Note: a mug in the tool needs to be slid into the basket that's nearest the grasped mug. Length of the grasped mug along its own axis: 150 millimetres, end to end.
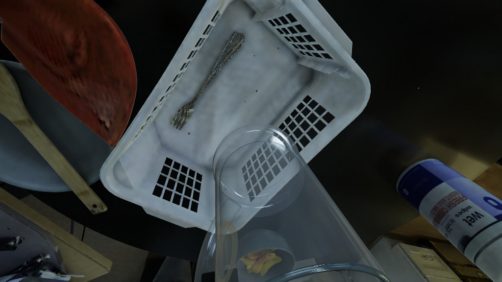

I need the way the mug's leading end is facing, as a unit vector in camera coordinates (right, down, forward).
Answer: [-0.15, -0.43, 0.89]

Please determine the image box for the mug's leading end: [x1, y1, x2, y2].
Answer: [213, 123, 296, 196]

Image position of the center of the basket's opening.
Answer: [235, 140]

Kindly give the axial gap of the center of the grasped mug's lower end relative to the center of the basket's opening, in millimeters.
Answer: 18.4 mm

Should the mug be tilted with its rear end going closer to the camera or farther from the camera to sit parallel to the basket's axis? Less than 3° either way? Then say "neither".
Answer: Farther

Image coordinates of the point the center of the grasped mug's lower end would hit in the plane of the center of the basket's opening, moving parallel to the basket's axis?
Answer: [253, 153]

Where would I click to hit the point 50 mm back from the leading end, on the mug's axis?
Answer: [265, 191]

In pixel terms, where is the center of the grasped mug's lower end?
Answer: [255, 162]

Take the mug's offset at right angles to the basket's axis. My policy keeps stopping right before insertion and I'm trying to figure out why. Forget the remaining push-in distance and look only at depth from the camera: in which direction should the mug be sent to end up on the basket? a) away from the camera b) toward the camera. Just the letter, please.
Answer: b

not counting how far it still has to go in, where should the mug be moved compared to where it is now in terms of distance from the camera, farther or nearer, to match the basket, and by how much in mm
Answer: nearer, 22.4 mm

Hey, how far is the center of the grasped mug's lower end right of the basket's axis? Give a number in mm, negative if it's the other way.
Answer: 16.8

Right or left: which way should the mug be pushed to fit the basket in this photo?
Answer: It should be pushed to the left.
